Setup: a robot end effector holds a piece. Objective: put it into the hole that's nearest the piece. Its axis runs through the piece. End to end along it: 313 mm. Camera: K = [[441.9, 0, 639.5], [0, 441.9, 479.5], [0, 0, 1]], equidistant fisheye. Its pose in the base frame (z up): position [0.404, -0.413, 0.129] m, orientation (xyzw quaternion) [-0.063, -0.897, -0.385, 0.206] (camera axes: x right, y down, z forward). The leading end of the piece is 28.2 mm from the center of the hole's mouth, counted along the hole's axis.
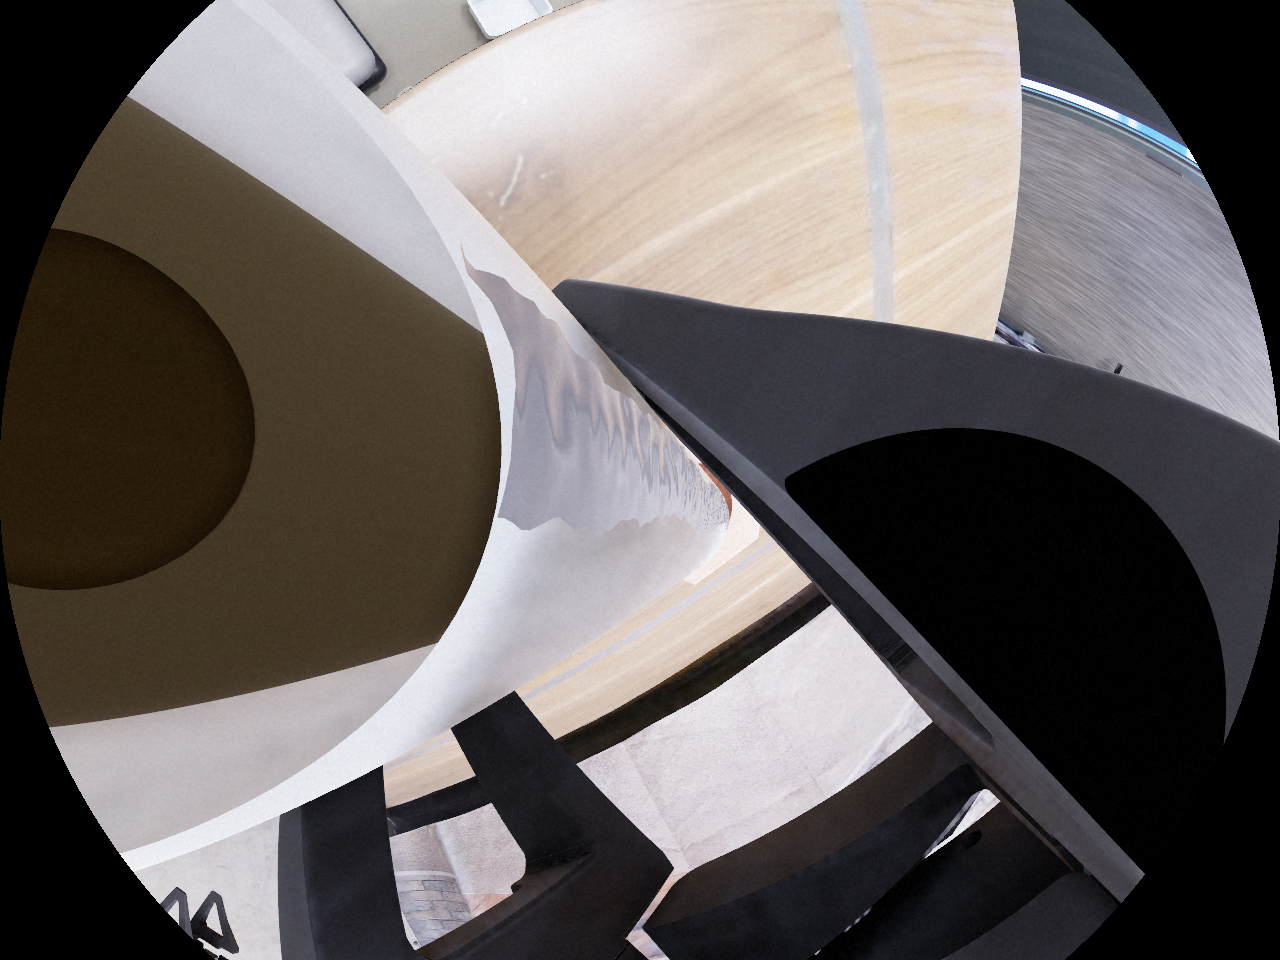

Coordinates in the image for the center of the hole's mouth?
(684, 507)
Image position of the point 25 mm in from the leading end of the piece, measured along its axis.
(665, 518)
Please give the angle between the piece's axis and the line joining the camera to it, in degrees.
10
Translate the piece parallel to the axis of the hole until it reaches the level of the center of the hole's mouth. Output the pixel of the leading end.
(687, 515)
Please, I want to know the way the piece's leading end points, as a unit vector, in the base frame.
[-0.50, 0.76, -0.42]
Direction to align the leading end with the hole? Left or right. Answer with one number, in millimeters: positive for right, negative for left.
-1.8
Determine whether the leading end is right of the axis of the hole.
yes
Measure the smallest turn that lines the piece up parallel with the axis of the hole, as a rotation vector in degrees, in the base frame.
[-4, 0, 5]
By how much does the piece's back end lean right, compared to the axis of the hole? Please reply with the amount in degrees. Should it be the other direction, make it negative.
2
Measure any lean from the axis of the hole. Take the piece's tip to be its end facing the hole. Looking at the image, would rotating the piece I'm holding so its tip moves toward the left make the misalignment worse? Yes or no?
Yes
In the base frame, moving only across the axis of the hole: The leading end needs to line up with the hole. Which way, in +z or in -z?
-z
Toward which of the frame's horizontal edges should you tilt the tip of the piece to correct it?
Toward the top edge
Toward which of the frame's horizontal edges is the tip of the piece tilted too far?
Toward the bottom edge
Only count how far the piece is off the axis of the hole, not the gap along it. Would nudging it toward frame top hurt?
No
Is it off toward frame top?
No
